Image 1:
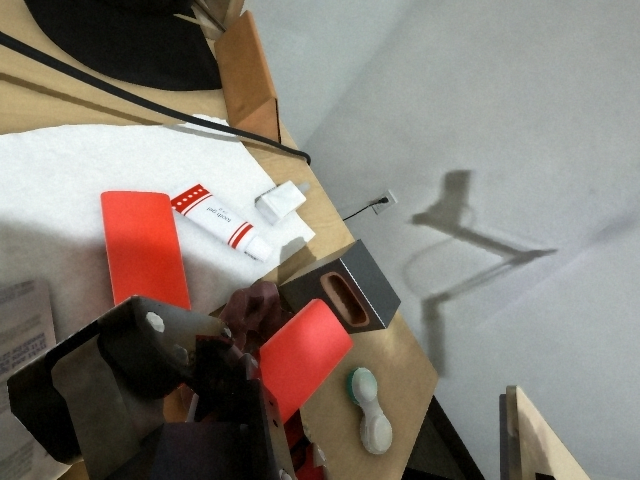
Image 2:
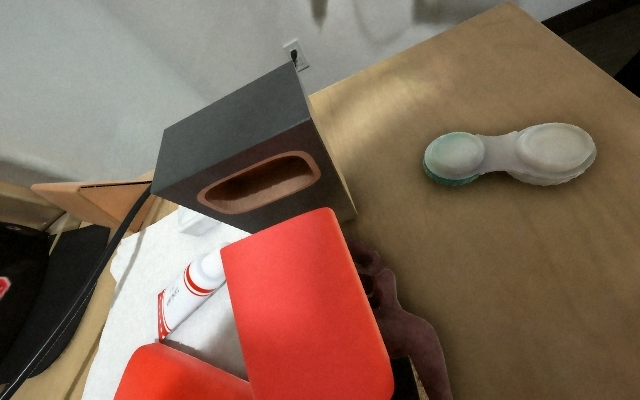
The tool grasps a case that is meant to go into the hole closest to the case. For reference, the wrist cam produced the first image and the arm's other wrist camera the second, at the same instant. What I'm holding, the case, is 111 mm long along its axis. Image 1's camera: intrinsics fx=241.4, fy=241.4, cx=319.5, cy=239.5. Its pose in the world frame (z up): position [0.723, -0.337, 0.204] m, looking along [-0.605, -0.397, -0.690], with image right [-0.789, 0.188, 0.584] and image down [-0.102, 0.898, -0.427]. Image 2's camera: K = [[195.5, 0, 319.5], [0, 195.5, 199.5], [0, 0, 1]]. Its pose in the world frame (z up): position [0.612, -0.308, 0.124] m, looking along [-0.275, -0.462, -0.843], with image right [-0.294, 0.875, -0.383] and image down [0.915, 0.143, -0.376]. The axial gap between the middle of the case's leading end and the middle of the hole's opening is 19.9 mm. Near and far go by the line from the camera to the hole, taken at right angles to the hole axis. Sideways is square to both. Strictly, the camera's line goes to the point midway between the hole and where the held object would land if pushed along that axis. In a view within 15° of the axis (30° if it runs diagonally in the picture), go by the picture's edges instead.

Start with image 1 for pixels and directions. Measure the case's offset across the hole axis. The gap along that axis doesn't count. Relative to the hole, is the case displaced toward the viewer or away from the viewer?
Away from the viewer
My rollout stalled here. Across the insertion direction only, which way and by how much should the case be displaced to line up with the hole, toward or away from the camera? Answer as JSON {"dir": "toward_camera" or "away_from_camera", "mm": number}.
{"dir": "toward_camera", "mm": 3}
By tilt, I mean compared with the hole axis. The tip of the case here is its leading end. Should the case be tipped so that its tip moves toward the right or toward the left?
Its tip should move toward the left.
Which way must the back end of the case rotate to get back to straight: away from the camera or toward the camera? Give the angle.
Toward the camera, 15°
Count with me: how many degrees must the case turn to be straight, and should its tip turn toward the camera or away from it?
15 degrees, away from the camera.
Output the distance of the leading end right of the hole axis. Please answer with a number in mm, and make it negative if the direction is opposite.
3
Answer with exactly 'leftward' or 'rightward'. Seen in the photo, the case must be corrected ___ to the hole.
leftward
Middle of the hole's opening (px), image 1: [344, 300]
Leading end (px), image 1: [332, 321]
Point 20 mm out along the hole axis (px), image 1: [330, 316]
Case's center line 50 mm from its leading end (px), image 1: [277, 379]
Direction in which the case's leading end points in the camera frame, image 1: [0.69, -0.52, 0.51]
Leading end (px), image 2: [278, 230]
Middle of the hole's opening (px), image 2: [261, 187]
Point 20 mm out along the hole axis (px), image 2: [266, 233]
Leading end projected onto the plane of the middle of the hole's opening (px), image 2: [271, 184]
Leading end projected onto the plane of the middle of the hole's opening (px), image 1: [346, 305]
